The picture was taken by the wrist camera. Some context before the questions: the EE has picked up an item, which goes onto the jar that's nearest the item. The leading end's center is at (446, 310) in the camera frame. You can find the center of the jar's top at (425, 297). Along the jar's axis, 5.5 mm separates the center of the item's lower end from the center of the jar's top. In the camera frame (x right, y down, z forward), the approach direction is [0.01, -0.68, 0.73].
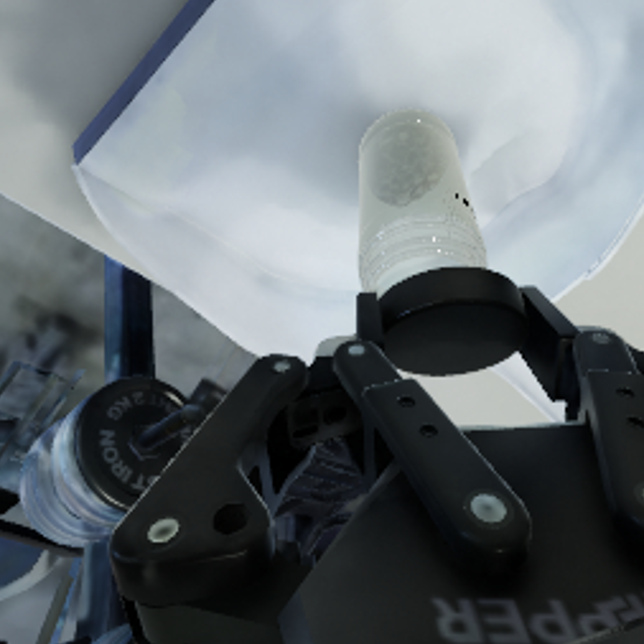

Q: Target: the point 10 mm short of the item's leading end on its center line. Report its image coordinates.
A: (450, 336)
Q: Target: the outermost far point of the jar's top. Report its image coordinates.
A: (432, 336)
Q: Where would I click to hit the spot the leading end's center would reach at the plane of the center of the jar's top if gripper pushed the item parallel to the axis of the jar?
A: (444, 299)
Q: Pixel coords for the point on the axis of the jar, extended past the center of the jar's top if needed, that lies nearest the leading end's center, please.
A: (427, 308)
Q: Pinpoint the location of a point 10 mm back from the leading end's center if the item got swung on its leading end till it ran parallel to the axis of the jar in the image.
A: (450, 333)
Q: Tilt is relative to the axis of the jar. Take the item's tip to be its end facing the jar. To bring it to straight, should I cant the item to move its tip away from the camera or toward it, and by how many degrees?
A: Tip away from the camera, 10°
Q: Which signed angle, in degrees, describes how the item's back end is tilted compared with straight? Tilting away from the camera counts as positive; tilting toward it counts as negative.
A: +10°
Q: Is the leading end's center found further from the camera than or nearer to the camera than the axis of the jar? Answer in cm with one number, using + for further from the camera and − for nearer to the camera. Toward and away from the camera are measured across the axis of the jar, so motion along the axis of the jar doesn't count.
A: 0.2
